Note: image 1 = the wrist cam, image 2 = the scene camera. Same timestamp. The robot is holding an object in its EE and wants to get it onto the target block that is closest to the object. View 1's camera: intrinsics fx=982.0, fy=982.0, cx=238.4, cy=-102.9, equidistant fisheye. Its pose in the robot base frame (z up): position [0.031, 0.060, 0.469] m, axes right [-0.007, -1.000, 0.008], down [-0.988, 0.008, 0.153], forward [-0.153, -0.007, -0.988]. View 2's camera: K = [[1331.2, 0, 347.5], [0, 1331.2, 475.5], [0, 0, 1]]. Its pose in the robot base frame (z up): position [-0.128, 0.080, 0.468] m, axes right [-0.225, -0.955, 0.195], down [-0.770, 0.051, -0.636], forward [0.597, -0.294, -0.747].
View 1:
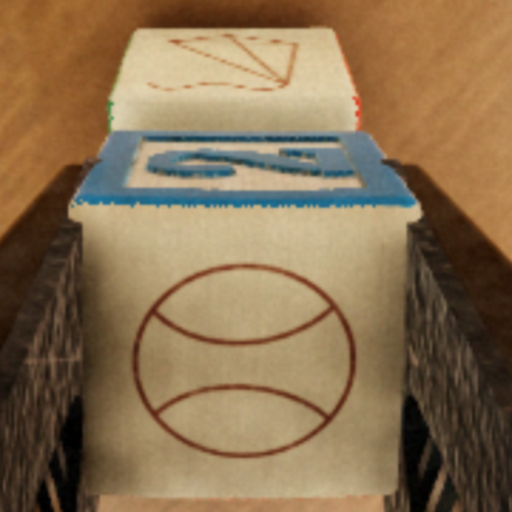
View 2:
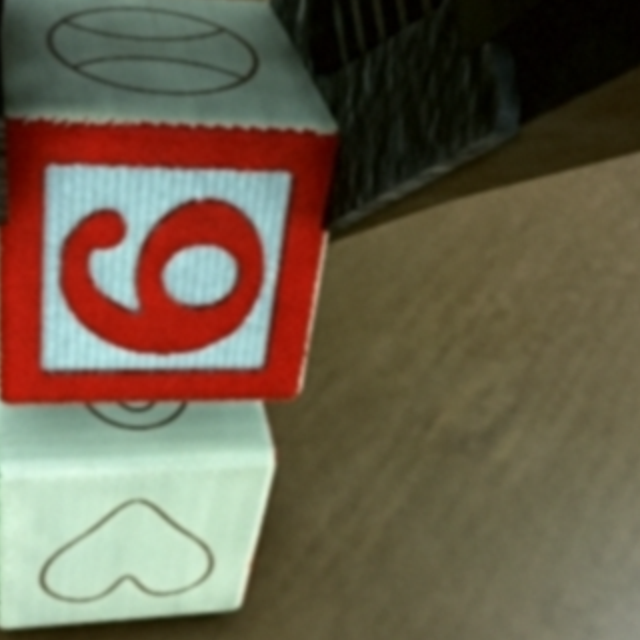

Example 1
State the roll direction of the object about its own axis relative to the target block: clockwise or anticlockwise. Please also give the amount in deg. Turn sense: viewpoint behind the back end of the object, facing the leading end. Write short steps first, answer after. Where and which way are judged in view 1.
Across its leading end, its midline runs from [108, 251] to [368, 252]
Matched to the target block, that would run from [108, 254] to [368, 250]
So it's rolled about 1° clockwise
Answer: clockwise, 1°
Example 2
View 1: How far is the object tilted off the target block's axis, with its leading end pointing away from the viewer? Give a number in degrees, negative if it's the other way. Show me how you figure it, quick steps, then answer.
If it were straight, the object would be seen about 30° from end-on
It's seen about 19° from end-on
Its back end leans 30 - 19 = 11° toward the viewer, so its leading end points away from the viewer
Answer: 11
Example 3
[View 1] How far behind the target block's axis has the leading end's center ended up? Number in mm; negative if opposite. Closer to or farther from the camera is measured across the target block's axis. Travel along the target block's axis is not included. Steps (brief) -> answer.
View 1: leading end at [238, 254], target block at [234, 212]
View 2: leading end at [134, 323], target block at [123, 360]
Let g be the gap along the axis, d the offset away from view 1's camera, and s the offset to the right in view 1
s ≈ 0.4 mm
In view 1 it looks 4.9 mm out along the axis: 0.46 g + 0.89 d = 4.9
In view 2 it looks 4.0 mm out along the axis: 0.7 g - 0.7 d + 0.14 s = 4.0
Solving: g = 7.3 mm, d = 1.7 mm
Answer: 1.7
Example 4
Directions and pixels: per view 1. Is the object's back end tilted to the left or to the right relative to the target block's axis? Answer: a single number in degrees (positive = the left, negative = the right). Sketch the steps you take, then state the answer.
Leading end at [238, 254]
30 mm back along its center line: [244, 364]
If it were straight, that would be at [241, 415]
The difference has a component of 3.5 px to the right
At about 11.45 px/mm, that's 3.5 / 11.45 = 0.3 mm
Its back end leans asin(0.3 / 30) = 1° that way, so its leading end points to the left
Answer: -1
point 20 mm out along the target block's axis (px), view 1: [235, 299]
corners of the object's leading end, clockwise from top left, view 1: [106, 126], [372, 128], [363, 367], [111, 366]
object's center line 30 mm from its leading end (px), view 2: [153, 50]
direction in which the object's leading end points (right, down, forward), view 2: [-0.16, 0.77, 0.62]
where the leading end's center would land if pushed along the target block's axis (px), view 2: [129, 371]
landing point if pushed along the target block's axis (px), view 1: [238, 225]
